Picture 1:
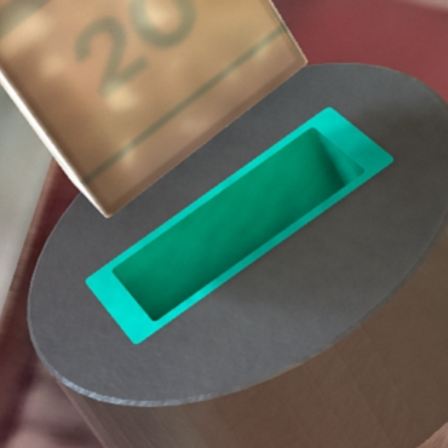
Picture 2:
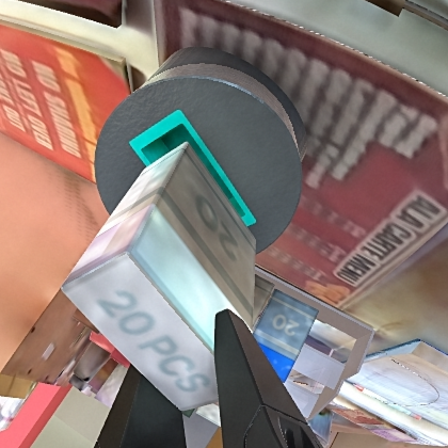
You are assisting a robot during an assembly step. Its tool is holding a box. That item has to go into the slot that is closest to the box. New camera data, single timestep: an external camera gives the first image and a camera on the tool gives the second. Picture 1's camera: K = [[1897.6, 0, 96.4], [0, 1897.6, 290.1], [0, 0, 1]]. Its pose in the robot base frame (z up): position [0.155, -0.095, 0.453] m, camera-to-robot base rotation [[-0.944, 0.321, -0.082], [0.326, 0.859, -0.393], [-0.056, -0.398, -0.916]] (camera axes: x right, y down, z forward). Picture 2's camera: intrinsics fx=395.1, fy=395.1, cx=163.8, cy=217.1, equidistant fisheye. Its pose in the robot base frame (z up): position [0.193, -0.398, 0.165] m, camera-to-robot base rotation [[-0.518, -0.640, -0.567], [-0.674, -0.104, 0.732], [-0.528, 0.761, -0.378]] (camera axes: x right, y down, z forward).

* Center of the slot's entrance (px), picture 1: (235, 221)
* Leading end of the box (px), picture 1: (187, 122)
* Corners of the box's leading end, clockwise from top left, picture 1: (70, 180), (263, 30), (310, 62), (107, 219)
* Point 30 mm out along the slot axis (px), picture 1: (177, 123)
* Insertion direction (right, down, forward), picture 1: [0.46, 0.68, 0.57]
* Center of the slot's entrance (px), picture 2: (194, 182)
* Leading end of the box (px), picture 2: (201, 205)
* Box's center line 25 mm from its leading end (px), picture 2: (193, 233)
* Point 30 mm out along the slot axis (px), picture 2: (183, 212)
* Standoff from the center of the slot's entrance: 24.4 mm
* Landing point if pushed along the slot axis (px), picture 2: (208, 181)
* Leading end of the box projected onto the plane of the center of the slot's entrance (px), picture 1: (234, 201)
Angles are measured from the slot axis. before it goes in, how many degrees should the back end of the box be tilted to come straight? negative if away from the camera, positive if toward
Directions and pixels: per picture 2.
-3.7°
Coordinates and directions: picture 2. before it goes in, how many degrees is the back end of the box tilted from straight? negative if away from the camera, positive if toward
+3.7°
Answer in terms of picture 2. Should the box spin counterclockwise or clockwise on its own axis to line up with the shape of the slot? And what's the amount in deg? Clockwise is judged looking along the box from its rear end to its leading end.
1.0° clockwise
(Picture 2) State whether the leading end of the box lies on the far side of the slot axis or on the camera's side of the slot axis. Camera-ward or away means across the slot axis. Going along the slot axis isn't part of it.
Camera's side
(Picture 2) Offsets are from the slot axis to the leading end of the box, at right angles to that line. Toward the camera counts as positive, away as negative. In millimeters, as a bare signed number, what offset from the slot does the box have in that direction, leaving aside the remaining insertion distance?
3.2
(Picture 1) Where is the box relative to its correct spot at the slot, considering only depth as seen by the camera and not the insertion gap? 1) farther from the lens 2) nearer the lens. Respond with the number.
1
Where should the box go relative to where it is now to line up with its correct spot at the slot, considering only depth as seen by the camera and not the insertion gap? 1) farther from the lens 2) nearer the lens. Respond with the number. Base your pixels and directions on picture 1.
2
